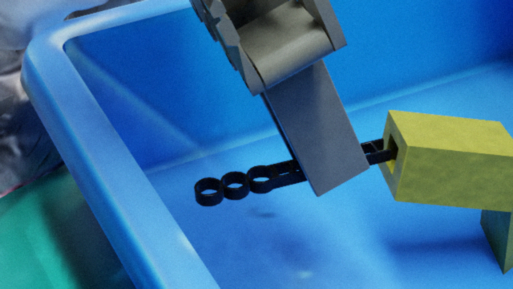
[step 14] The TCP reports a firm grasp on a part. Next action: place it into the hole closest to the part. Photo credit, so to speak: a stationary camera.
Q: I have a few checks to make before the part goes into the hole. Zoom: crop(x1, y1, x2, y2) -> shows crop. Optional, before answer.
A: crop(330, 90, 430, 190)
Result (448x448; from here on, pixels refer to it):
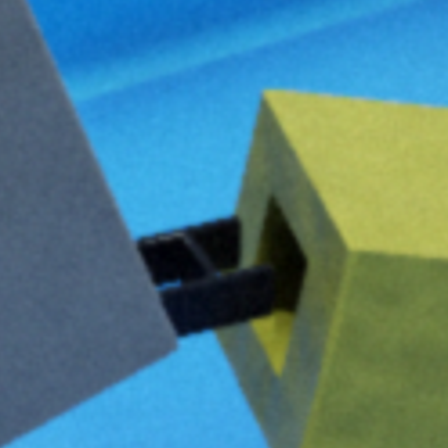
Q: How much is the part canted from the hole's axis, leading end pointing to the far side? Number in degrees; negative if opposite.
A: 3
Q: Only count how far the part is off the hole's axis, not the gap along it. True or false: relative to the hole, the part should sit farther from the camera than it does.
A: True
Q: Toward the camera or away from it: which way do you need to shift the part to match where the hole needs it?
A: Away
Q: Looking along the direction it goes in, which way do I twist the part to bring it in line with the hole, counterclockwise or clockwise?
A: Twist it 11° counterclockwise.
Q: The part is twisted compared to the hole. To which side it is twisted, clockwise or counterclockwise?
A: Clockwise
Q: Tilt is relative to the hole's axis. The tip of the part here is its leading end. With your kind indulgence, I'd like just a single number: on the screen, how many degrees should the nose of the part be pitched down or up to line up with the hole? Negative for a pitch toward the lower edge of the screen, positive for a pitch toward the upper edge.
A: -18°
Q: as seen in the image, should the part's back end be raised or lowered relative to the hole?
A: it should be raised.
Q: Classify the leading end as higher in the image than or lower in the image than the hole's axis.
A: Higher
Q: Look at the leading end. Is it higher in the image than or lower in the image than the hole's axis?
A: Higher
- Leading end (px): (254, 265)
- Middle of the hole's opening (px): (275, 284)
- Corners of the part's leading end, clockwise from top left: (236, 213), (274, 268), (272, 317), (235, 261)
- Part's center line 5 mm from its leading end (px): (194, 279)
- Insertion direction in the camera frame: [0.98, 0.10, 0.17]
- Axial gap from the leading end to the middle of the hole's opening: 2.6 mm
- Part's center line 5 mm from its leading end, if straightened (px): (192, 258)
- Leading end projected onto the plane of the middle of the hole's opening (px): (286, 268)
